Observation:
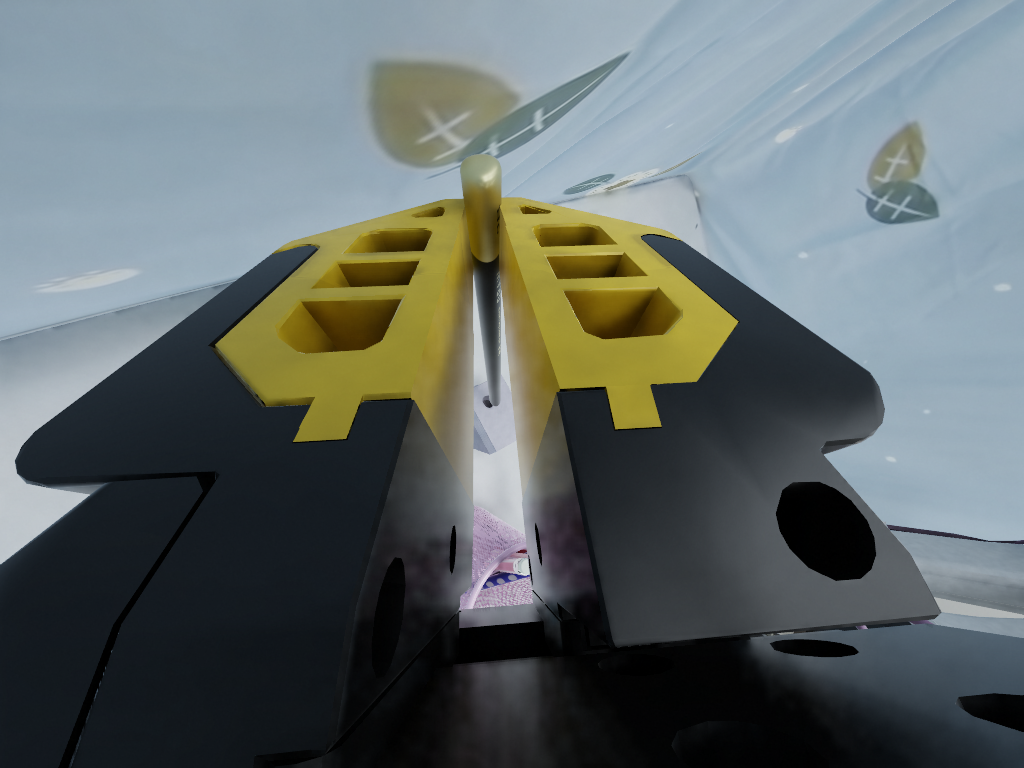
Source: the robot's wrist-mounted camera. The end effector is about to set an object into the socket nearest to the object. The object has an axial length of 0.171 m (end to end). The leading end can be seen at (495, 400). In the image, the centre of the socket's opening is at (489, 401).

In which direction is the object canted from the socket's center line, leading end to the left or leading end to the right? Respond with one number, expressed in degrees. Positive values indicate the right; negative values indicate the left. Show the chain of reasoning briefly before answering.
Leading end at (495, 400)
50 mm back along its center line: (493, 377)
If it were straight, that would be at (509, 380)
The difference has a component of 15.4 px to the left
At about 1.95 px/mm, that's 15.4 / 1.95 = 7.9 mm
Its back end leans asin(7.9 / 50) = 9° that way, so its leading end points to the right
Final answer: 9
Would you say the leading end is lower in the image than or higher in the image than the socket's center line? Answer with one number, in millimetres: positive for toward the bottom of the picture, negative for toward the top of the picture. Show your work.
Leading end at (495, 400), socket at (489, 401)
Gap along the axis ≈ 25.3 mm
Pushed straight in, it lands at (490, 407)
Its miss has a component of 6.7 px toward the bottom of the picture
Scale that way ≈ 1.36 px/mm
Offset = 6.7 / 1.36 = 4.9 mm
Final answer: 4.9
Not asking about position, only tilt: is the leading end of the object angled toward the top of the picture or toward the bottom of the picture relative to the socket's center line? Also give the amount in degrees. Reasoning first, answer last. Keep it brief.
Leading end at (495, 400)
50 mm back along its center line: (493, 377)
If it were straight, that would be at (509, 380)
The difference has a component of 2.5 px toward the top of the picture
At about 1.9 px/mm, that's 2.5 / 1.9 = 1.3 mm
Its back end leans asin(1.3 / 50) = 1° that way, so its leading end points toward the bottom of the picture
Final answer: 1° down
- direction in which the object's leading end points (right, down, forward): [-0.03, 0.28, 0.96]
